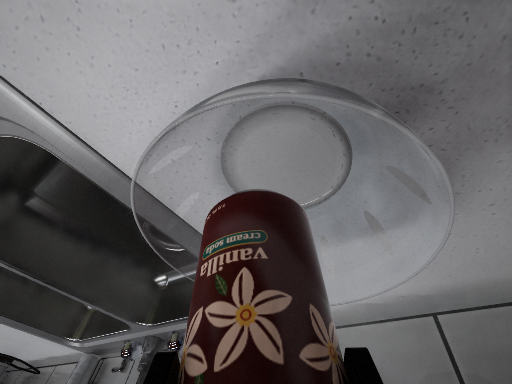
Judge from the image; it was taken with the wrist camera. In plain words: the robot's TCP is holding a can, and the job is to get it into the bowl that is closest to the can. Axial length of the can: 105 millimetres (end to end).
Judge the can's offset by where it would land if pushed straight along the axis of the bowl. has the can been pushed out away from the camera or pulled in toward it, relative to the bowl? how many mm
pulled in toward the camera, 29 mm
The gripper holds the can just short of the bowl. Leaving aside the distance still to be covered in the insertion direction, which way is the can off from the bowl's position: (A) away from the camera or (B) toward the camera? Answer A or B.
B
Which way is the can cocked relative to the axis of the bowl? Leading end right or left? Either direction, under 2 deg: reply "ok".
left
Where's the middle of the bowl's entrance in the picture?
(279,242)
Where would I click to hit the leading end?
(256,218)
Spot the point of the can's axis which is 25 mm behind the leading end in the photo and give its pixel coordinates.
(257,255)
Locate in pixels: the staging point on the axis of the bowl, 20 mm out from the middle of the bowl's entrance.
(278,269)
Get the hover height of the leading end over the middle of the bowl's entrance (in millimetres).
7
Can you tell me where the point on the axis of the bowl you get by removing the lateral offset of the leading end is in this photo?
(279,250)
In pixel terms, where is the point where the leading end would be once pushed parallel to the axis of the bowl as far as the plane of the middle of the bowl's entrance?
(258,209)
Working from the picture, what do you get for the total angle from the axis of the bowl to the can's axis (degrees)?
8
